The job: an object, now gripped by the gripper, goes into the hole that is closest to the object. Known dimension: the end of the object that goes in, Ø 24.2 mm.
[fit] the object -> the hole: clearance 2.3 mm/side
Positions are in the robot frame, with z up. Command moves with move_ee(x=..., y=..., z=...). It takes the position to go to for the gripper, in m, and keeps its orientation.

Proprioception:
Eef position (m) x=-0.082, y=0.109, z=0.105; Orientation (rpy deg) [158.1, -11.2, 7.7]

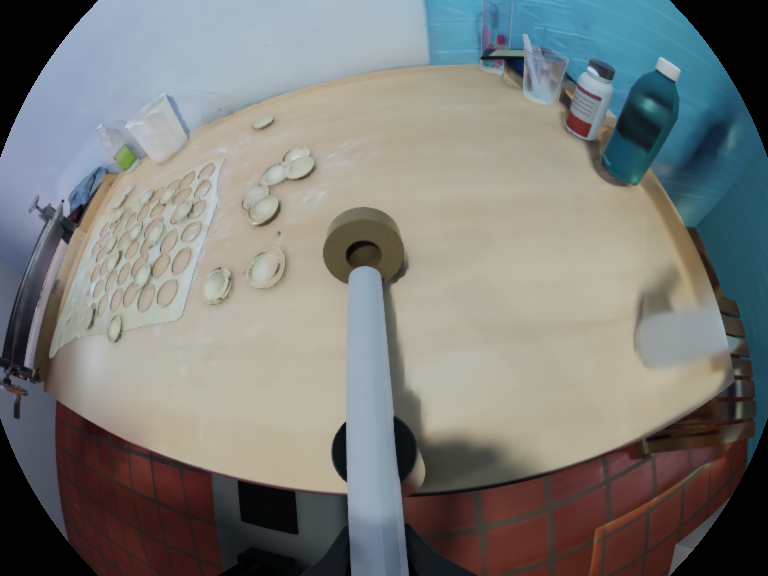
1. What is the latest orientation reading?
[158.1, -11.2, 7.7]

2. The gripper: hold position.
move_ee(x=-0.082, y=0.109, z=0.105)
